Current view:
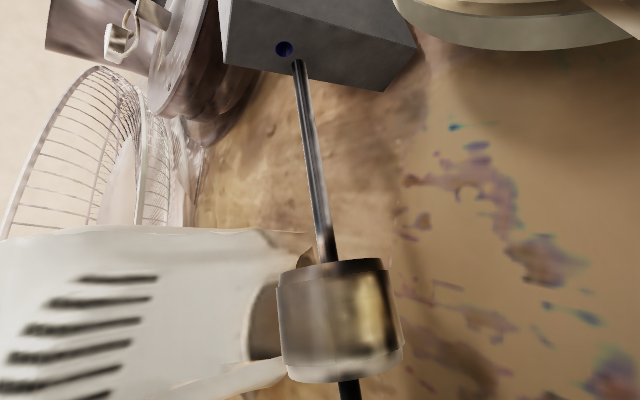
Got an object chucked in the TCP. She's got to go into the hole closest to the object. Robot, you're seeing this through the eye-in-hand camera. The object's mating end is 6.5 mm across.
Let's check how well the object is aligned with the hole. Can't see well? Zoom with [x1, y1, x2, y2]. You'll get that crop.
[250, 20, 350, 120]
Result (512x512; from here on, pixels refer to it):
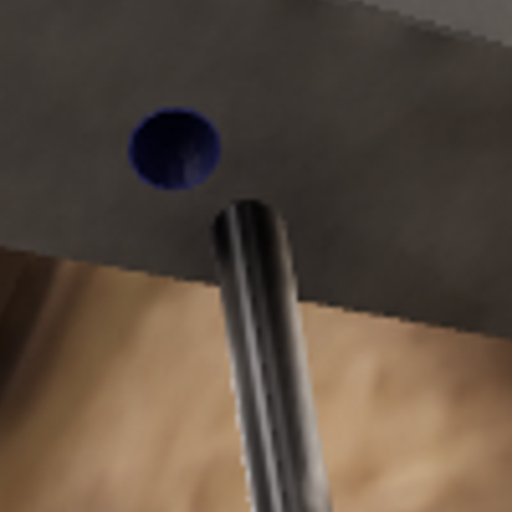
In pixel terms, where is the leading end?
(246, 223)
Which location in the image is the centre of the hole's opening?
(174, 150)
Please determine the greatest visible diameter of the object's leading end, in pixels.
74
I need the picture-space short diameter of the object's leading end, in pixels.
59
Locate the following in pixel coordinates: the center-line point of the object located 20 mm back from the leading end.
(275, 405)
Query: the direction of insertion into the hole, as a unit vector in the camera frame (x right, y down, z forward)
[-0.20, -0.92, 0.35]
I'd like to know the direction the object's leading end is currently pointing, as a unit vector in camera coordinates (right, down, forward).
[-0.15, -0.93, 0.33]
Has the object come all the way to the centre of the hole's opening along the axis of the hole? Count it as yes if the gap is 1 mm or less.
No
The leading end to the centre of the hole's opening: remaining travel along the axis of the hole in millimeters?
5.4 mm
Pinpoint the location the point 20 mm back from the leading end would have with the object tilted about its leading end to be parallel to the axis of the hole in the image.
(287, 399)
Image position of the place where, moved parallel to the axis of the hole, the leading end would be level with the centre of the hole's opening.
(236, 179)
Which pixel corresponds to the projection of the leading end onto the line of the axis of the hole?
(184, 195)
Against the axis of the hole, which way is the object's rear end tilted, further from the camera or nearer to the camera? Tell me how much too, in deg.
1 deg further
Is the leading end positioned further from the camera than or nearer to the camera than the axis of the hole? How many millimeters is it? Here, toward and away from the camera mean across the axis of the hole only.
4.2 mm further
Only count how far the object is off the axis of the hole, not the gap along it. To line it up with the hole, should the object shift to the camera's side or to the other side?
the camera's side
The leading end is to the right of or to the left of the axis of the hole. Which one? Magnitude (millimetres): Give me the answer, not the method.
4.8 mm right
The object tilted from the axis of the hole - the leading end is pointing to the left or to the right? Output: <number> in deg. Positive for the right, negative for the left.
3
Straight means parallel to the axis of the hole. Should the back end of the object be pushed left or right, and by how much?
Right, 3°
